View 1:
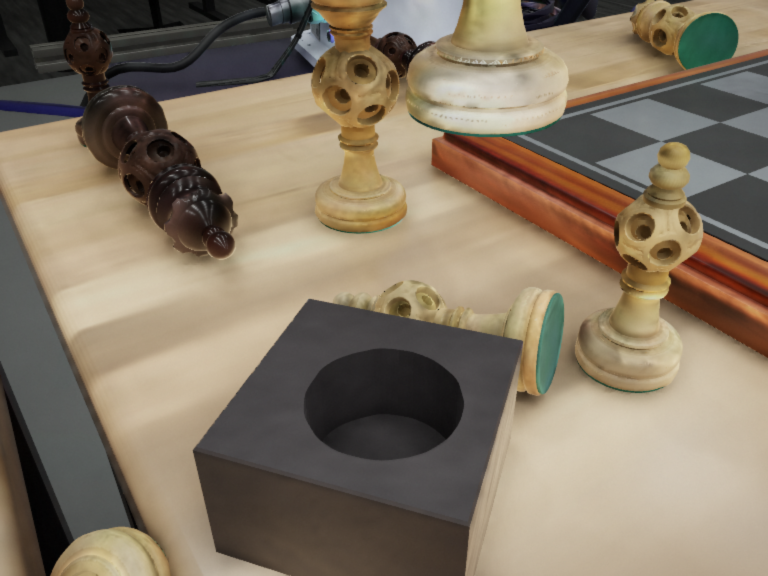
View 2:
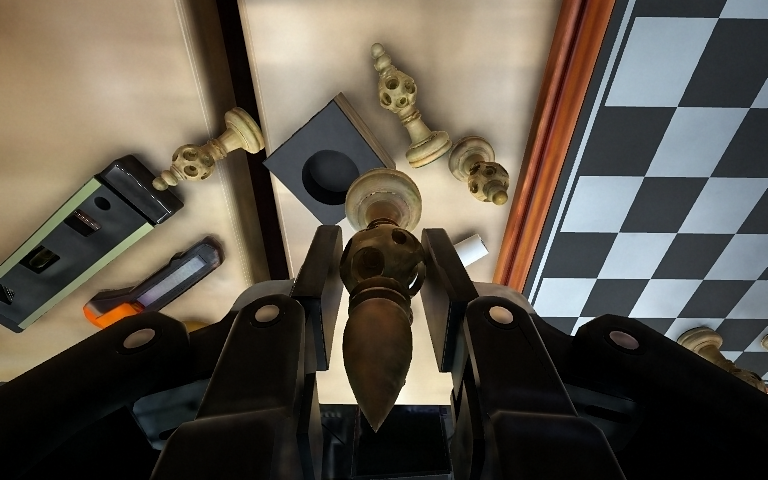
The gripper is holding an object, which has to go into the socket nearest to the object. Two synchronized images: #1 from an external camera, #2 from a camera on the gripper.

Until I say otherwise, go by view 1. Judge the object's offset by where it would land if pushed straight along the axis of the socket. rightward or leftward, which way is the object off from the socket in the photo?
rightward
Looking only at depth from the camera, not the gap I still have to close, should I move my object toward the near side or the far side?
Toward the near side.
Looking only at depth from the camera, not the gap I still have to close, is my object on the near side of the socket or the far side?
It's on the far side.
